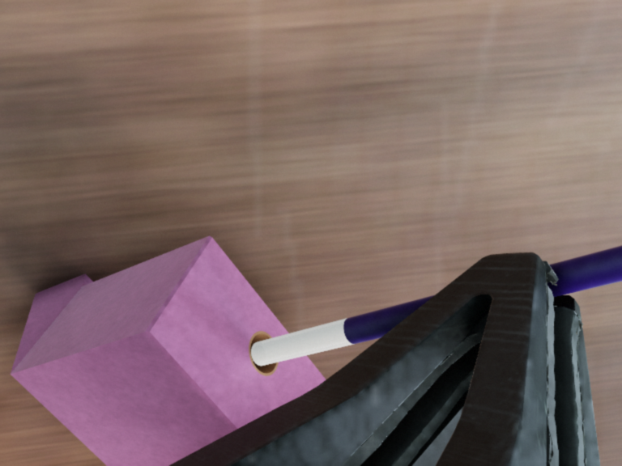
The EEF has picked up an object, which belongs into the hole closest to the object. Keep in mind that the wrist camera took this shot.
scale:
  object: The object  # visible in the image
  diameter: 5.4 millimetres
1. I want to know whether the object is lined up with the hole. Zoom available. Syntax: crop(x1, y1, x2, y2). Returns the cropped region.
crop(210, 290, 370, 450)
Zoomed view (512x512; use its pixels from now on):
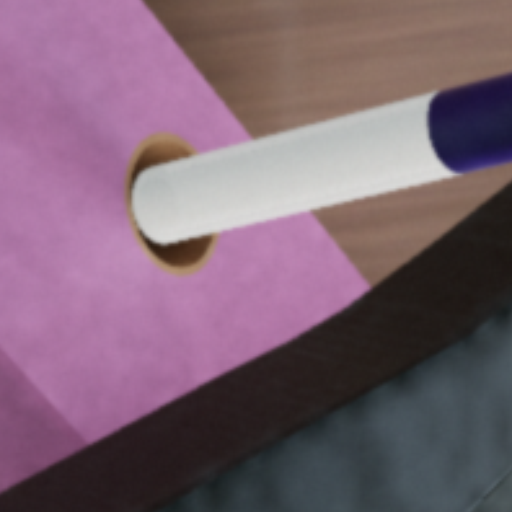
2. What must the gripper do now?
Tilt the object's rear end 3 degrees to the far side, pivoting on its leading end. Shift the object 2.6 mm to the far side. Then guide it straight in.
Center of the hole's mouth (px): (173,203)
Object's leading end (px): (159,205)
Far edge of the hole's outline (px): (212,193)
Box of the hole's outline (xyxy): [130, 140, 214, 267]
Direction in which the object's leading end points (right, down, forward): [-0.76, 0.28, 0.59]
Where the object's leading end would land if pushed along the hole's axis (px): (150,207)
